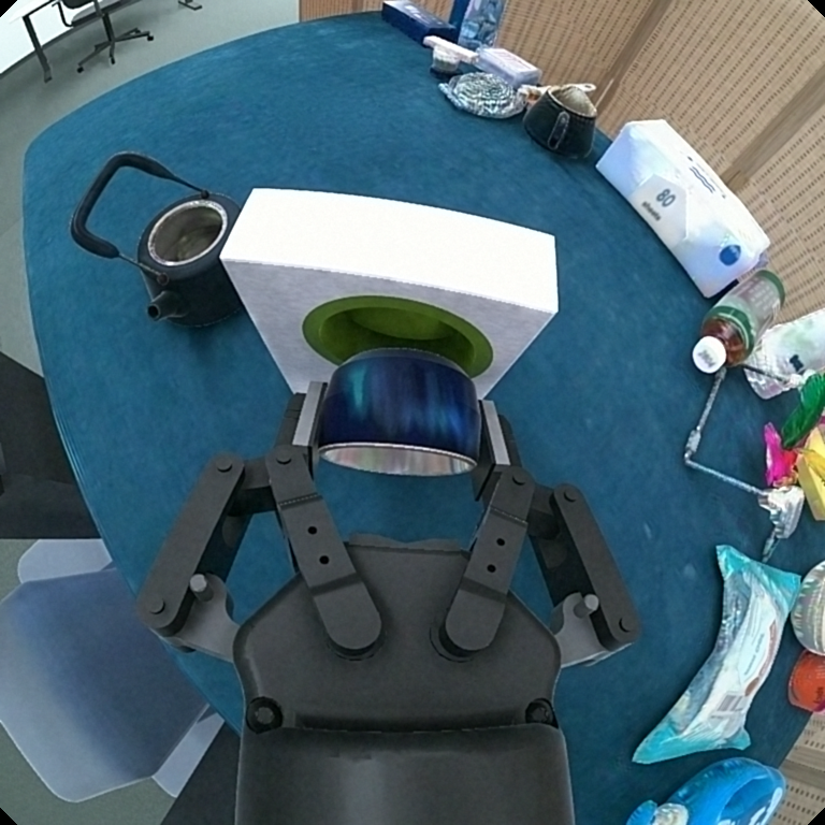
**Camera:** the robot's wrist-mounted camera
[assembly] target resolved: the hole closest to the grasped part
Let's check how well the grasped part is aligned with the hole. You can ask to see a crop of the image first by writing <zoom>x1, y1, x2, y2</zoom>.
<zoom>230, 210, 590, 570</zoom>
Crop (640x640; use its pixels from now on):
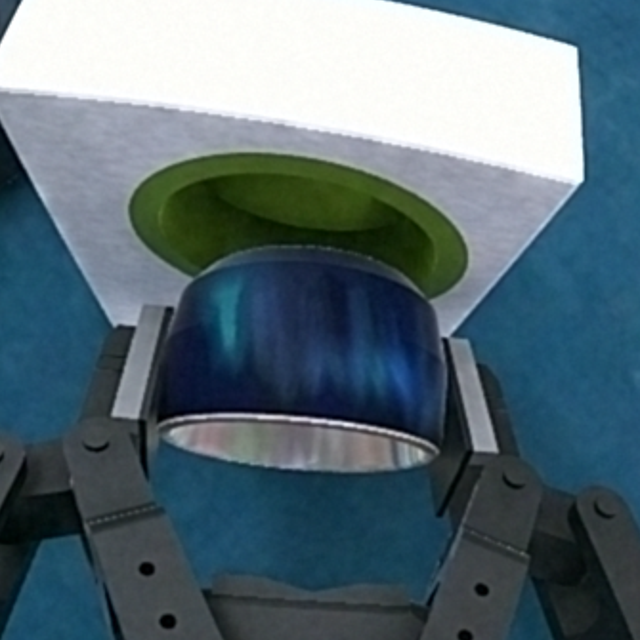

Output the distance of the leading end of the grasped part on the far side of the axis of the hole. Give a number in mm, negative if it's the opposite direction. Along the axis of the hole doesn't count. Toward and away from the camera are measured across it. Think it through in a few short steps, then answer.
Leading end at (310, 291), hole at (295, 248)
Gap along the axis ≈ 8.8 mm
Pushed straight in, it lands at (316, 257)
Its miss has a component of 5.5 px away from the camera
Scale that way ≈ 1.8 px/mm
Offset = 5.5 / 1.8 = 3.1 mm
Answer: 3.1

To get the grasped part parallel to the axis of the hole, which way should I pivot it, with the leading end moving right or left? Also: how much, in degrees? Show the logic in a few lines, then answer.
Leading end at (310, 291)
30 mm back along its center line: (299, 419)
If it were straight, that would be at (289, 418)
The difference has a component of 9.4 px right
At about 4.61 px/mm, that's 9.4 / 4.61 = 2.0 mm
Its tail end leans asin(2.0 / 30) = 4° that way, so its leading end points left
Answer: 4° right

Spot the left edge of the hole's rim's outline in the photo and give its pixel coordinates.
(159, 226)

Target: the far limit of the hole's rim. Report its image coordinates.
(289, 298)

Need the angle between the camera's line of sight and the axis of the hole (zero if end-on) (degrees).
65

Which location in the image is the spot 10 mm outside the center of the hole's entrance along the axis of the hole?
(288, 288)

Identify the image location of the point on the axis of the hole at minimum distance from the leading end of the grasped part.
(289, 283)
